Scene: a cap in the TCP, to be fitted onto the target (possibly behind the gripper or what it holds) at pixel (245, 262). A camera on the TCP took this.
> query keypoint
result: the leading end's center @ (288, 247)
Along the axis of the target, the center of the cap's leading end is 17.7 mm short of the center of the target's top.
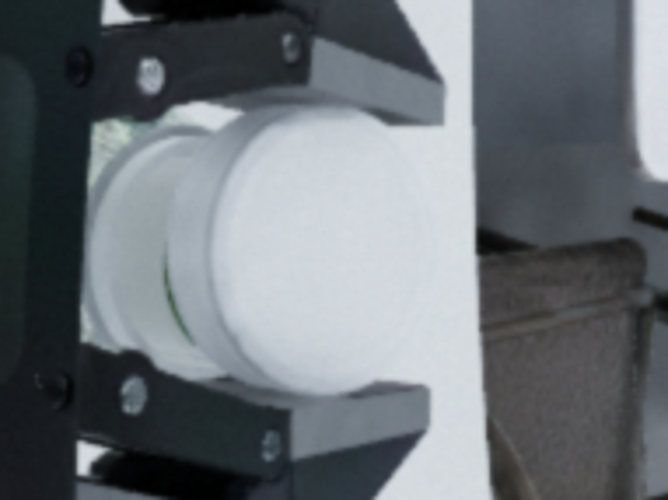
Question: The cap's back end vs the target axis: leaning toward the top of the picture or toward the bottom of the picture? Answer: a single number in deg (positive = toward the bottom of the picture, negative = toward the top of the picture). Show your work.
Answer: Leading end at (288, 247)
10 mm back along its center line: (327, 250)
If it were straight, that would be at (336, 251)
The difference has a component of 0.0 px toward the top of the picture
At about 7.57 px/mm, that's 0.0 / 7.57 = 0.0 mm
Its back end leans asin(0.0 / 10) = 0° that way
So: 0
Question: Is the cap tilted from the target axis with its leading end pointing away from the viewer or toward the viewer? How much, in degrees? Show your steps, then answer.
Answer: Leading end at (288, 247)
10 mm back along its center line: (327, 250)
If it were straight, that would be at (336, 251)
The difference has a component of 7.9 px toward the viewer
At about 5.34 px/mm, that's 7.9 / 5.34 = 1.5 mm
Its back end leans asin(1.5 / 10) = 9° that way, so its leading end points away from the viewer
So: 9° away
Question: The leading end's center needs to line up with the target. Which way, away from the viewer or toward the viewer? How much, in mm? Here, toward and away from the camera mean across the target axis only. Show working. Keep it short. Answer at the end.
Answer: Leading end at (288, 247), target at (245, 262)
Gap along the axis ≈ 17.7 mm
Pushed straight on, it lands at (213, 242)
Its miss has a component of 33.1 px toward the viewer
Scale that way ≈ 5.01 px/mm
Offset = 33.1 / 5.01 = 6.6 mm
So: 6.6 mm away
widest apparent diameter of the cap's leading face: 284 px
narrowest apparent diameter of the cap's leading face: 230 px
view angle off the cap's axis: 33°
